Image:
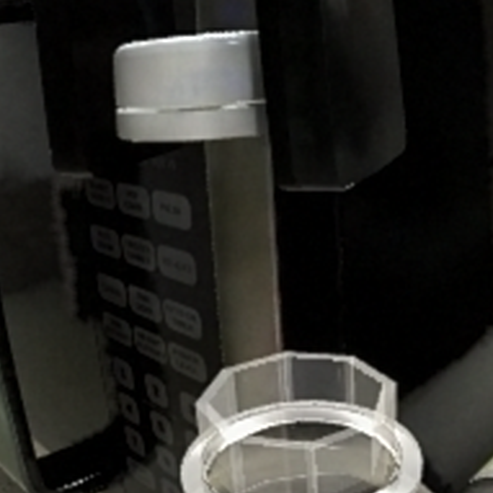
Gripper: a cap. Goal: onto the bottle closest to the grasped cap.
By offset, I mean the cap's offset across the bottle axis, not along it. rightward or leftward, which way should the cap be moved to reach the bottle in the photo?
rightward

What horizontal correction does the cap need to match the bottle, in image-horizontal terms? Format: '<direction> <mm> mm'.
right 5.7 mm

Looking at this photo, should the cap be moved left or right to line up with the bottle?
It should be moved right.

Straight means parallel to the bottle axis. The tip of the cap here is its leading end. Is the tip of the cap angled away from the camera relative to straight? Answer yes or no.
no

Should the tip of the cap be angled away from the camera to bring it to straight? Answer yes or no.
yes

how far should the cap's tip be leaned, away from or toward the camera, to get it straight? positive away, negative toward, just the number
+4°

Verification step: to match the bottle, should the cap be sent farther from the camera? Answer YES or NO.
NO
